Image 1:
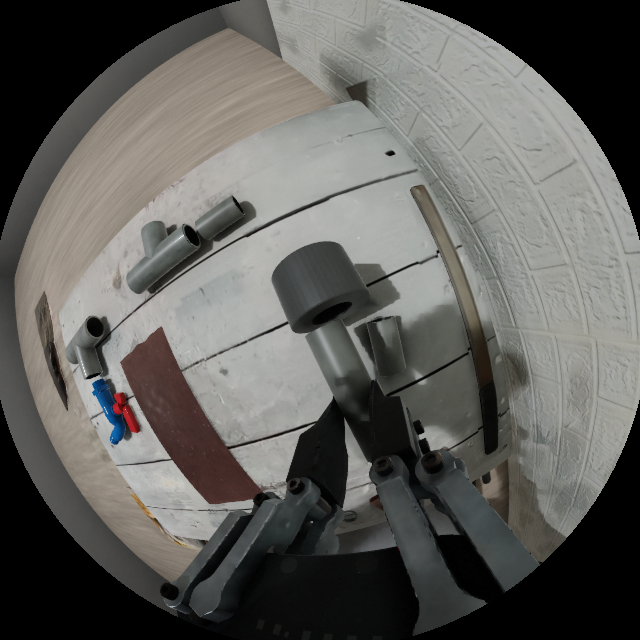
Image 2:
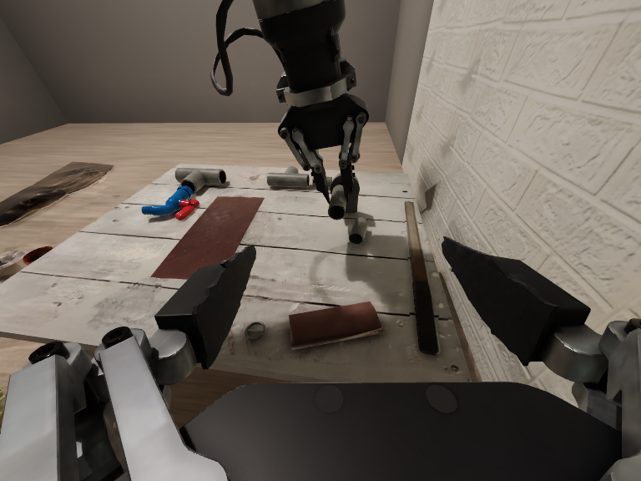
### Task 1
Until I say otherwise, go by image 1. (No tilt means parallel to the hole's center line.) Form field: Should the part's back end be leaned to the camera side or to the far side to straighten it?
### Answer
The back end should be leaned 7° to the camera side.
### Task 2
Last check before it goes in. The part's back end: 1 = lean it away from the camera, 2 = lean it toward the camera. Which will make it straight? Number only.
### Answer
2
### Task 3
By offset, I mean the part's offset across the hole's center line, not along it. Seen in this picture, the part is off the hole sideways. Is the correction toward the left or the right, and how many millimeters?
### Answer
Toward the right, 7.3 mm
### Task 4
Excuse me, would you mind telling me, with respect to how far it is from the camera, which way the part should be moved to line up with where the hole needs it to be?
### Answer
Nearer the camera
